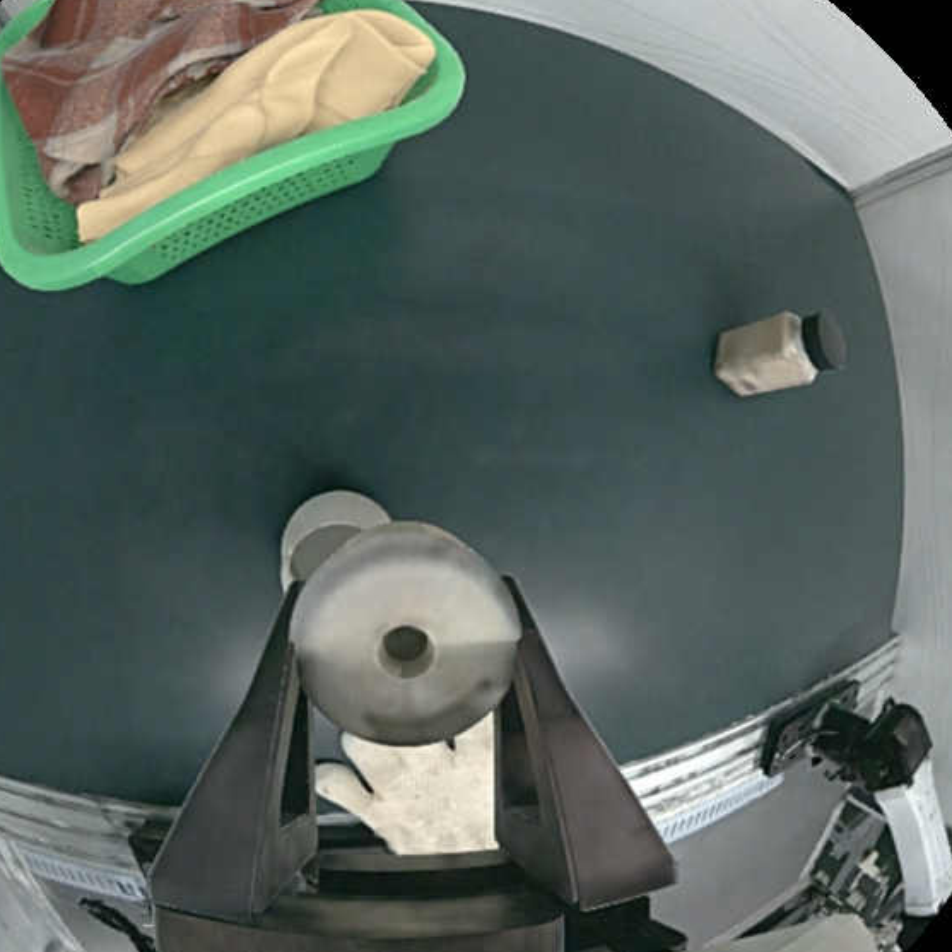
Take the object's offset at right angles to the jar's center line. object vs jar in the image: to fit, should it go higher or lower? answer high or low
low
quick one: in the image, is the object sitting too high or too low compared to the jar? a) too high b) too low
a
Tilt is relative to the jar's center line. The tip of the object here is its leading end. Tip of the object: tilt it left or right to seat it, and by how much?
Left by 7°
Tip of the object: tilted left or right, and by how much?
Right by 7°
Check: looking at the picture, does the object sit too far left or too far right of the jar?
Too far right
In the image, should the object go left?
Yes
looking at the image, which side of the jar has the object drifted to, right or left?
right
